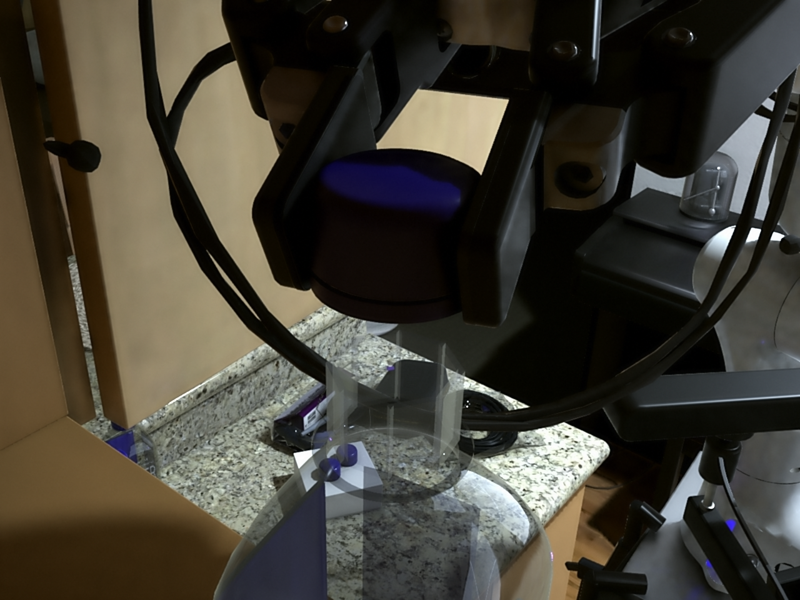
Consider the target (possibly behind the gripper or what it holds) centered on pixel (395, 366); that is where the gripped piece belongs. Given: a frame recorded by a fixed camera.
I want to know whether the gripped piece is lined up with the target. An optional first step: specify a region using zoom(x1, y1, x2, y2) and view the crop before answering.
zoom(190, 130, 620, 560)
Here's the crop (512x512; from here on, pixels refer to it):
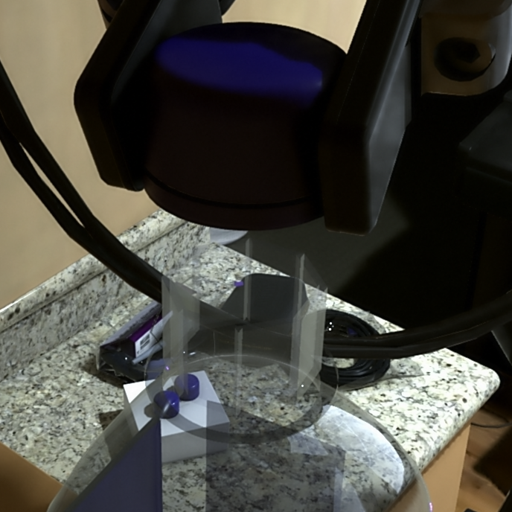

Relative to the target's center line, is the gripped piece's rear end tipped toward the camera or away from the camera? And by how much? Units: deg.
Away, 1.1 deg

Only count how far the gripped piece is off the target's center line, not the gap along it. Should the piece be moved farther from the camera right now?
No

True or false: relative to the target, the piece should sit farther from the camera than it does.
False
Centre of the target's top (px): (244, 282)
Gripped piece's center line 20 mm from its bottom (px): (249, 51)
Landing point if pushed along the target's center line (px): (243, 274)
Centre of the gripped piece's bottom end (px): (246, 178)

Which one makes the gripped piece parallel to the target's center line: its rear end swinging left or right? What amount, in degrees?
Right, 0.5 deg
